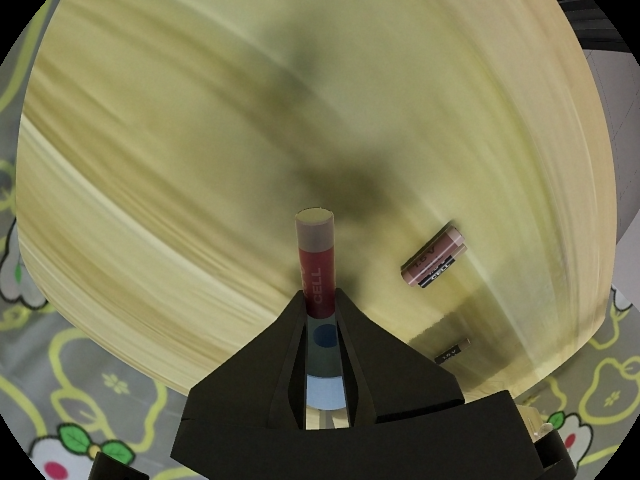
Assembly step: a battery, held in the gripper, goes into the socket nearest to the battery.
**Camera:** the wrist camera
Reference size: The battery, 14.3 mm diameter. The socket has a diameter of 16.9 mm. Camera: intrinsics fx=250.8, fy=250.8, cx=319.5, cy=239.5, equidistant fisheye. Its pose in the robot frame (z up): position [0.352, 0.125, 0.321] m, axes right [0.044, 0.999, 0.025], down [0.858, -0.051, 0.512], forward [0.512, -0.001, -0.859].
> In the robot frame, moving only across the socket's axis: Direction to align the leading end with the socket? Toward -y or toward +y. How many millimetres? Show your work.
Move to the right ≈ 2.9 mm, along [0.00, 1.00, 0.00]
Move further from the camera ≈ 2.9 mm, along [0.00, 0.00, -1.00]
y: 2.9 × 1.0 + 2.9 × 0.0 = 2.9 mm
=> +y, 2.9 mm
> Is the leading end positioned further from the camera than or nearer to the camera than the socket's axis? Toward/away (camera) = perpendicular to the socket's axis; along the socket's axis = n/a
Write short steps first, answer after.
Leading end at x=320, y=310, socket at x=327, y=335
Gap along the axis ≈ 24.2 mm
Pushed straight in, it lands at x=322, y=339
Its miss has a component of 4.2 px nearer to the camera
Scale that way ≈ 1.42 px/mm
Offset = 4.2 / 1.42 = 3.0 mm
=> nearer
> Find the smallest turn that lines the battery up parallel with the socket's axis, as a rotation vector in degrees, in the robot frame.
[0, 0, 0]
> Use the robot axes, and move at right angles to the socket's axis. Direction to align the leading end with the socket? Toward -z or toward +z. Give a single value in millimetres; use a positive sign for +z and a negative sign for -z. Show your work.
Move to the right ≈ 2.9 mm, along [0.00, 1.00, 0.00]
Move further from the camera ≈ 2.9 mm, along [0.00, 0.00, -1.00]
z: 2.9 × 0.0 + 2.9 × -1.0 = -2.9 mm
=> -2.9
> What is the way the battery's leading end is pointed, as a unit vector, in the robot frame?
[1.00, 0.01, -0.01]
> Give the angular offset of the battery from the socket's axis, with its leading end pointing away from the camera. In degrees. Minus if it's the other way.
0
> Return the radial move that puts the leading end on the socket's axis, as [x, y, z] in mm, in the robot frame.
[0.0, 2.9, -2.9]
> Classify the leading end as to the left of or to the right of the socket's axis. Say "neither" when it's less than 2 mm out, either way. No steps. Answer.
left
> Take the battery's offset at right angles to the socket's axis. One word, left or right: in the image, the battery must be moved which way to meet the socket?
right
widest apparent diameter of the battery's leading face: 29 px
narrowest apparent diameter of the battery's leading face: 21 px
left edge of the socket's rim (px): x=312, y=336
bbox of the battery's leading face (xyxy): [306, 300, 335, 321]
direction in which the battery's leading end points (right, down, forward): [0.05, 0.85, 0.52]
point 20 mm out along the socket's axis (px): x=326, y=311
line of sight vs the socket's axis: 37 degrees
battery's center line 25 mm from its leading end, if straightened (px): x=318, y=269
